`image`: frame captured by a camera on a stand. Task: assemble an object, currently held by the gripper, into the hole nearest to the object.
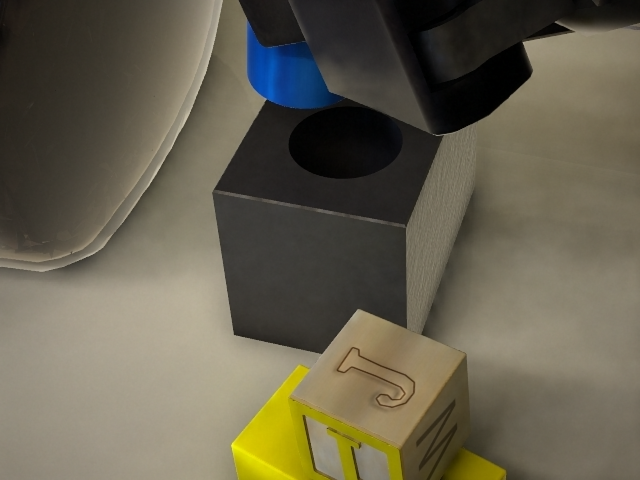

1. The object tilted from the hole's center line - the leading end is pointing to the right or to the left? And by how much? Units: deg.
Left, 6 deg
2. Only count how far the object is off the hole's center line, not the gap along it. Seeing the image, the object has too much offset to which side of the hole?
The left
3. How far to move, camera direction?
3 mm toward the camera.
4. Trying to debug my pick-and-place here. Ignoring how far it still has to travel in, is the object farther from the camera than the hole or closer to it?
Farther
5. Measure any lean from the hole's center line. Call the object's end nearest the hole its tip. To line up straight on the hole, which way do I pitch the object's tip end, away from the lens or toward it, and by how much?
Toward the lens, 2°
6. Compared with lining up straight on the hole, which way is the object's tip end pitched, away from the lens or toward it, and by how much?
Away from the lens, 2°
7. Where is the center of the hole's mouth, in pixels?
(345, 141)
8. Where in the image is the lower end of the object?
(303, 74)
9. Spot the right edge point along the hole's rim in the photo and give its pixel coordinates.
(402, 137)
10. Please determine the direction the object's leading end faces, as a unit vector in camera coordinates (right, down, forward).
[-0.04, 0.70, 0.72]
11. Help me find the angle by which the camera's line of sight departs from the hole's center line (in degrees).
51 deg
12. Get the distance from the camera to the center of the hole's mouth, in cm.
33.8 cm
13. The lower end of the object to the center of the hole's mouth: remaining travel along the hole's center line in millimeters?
21 mm
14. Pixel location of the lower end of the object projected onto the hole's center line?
(342, 77)
